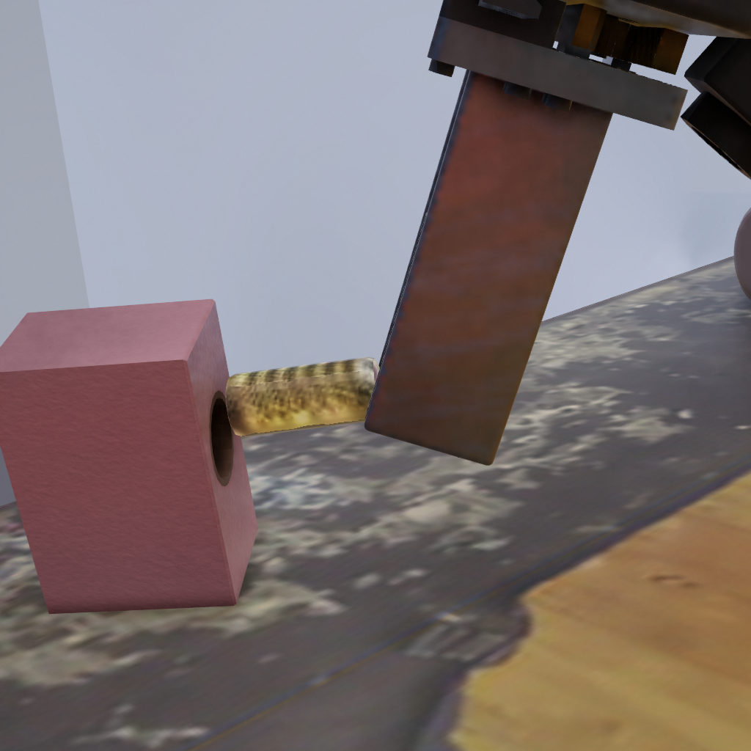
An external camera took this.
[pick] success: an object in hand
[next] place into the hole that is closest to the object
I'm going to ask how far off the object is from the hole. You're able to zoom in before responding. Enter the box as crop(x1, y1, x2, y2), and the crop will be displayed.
crop(190, 260, 440, 510)
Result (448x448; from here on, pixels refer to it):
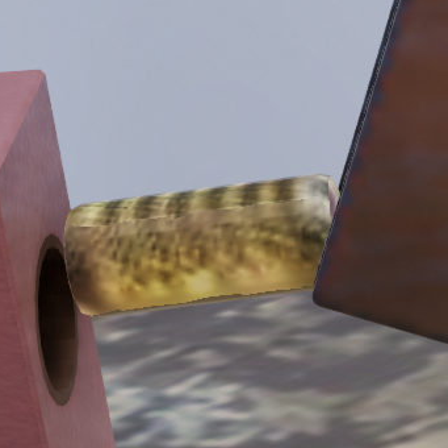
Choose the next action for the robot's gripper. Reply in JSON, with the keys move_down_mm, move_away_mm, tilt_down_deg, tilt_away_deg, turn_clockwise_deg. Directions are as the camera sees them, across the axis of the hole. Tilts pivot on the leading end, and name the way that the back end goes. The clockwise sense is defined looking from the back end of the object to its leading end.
{"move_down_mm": 6.1, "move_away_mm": 1.9, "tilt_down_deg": 4, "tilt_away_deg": 0, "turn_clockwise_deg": 0}
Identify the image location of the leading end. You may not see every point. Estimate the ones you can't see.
(74, 262)
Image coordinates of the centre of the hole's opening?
(57, 320)
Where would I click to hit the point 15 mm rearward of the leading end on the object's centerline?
(209, 245)
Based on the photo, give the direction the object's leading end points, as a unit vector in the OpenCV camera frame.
[-0.98, 0.13, 0.12]
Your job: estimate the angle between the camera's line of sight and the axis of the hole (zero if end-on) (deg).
76
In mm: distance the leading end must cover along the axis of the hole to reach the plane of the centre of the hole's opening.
2.7 mm
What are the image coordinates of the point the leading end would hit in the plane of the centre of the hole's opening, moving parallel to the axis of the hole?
(49, 264)
